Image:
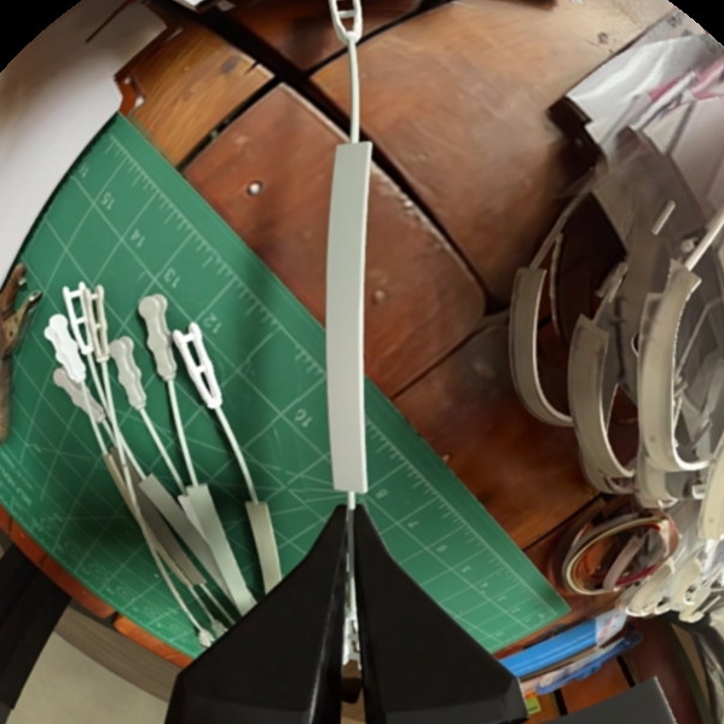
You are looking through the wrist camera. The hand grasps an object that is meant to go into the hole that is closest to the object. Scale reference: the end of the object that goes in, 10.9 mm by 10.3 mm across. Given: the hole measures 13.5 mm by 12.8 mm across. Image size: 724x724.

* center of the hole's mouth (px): [346, 688]
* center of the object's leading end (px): [356, 662]
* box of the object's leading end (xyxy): [340, 651, 371, 672]
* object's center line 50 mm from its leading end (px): [347, 574]
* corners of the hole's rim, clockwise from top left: [337, 672], [365, 679], [356, 704], [327, 696]
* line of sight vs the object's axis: 35.9°
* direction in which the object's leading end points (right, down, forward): [0.03, 0.98, 0.22]
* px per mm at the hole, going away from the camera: 2.0
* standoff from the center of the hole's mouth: 16.9 mm
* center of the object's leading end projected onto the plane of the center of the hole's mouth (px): [358, 676]
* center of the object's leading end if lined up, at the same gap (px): [343, 675]
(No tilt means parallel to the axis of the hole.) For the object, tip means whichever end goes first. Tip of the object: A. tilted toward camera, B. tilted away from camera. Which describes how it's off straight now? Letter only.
A
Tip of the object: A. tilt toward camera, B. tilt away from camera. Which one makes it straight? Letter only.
B
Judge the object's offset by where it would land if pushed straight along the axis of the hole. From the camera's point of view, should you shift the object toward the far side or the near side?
The near side
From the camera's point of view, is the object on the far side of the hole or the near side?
The far side
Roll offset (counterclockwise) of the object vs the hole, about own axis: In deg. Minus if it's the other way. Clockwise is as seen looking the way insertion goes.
-4.4
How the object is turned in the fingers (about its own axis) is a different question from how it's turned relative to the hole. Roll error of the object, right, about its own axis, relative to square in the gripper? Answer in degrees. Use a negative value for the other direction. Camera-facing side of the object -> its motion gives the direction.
-22.8
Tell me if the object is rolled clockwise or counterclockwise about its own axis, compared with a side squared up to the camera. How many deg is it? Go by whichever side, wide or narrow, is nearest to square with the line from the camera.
clockwise, 27.0°
